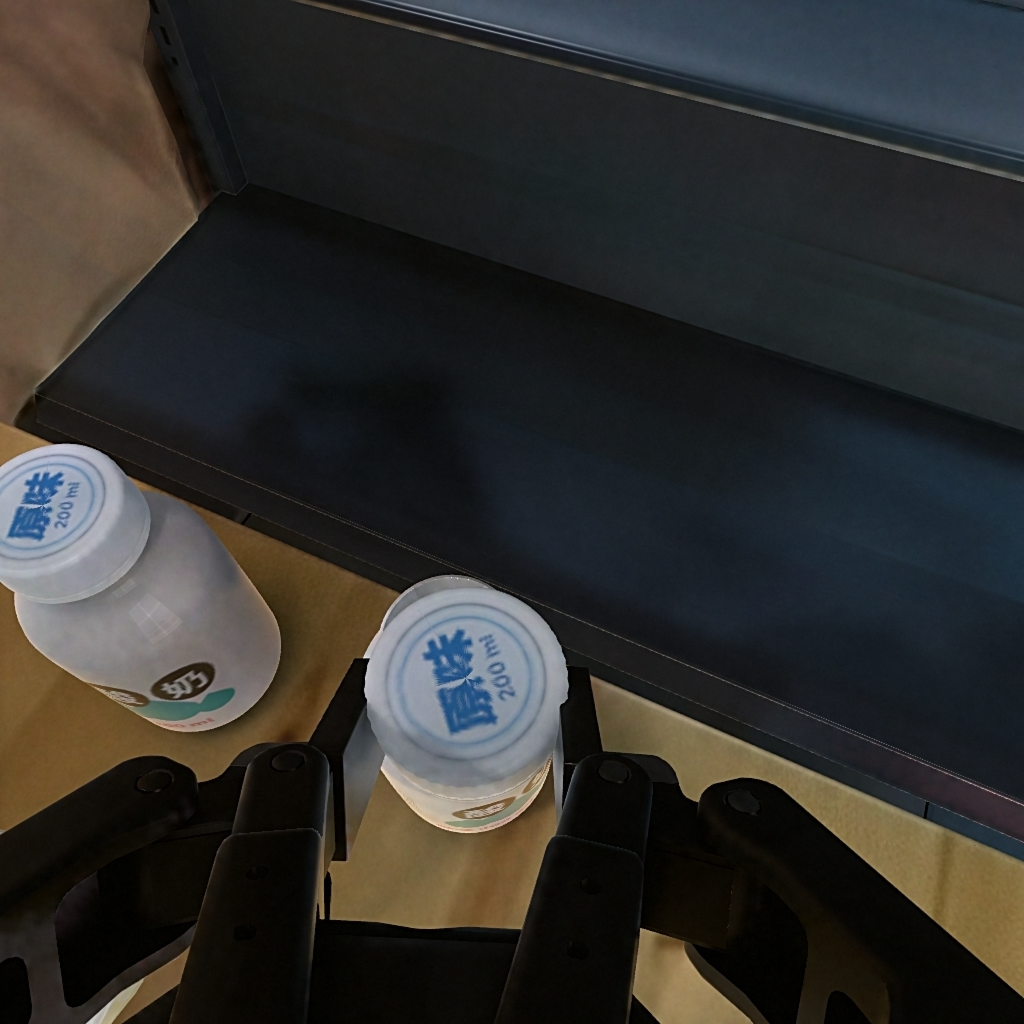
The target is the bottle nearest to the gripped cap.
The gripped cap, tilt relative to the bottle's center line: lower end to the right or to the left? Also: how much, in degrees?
right, 0.5 degrees
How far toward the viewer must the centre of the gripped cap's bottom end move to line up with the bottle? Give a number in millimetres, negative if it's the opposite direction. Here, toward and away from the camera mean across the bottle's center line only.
-18.2
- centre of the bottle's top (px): (449, 639)
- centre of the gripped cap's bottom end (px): (470, 701)
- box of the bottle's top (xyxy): [377, 574, 520, 710]
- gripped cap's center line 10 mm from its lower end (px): (467, 688)
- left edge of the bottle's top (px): (377, 654)
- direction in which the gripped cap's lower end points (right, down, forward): [0.01, 0.49, 0.87]
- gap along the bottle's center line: 10.2 mm
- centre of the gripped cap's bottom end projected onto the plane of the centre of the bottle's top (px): (472, 714)
